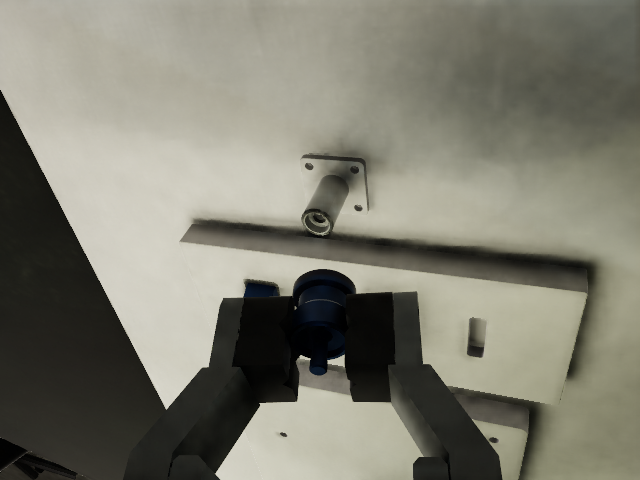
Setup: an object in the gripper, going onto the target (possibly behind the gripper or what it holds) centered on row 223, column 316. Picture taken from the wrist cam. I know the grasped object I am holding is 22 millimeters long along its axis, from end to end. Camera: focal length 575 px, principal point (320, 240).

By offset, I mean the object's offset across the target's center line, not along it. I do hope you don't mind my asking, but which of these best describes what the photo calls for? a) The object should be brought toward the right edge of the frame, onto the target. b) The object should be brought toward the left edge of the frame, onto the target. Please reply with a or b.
b

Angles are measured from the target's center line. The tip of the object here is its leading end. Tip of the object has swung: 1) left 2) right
1

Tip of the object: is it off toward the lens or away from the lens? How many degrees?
Away from the lens, 4°
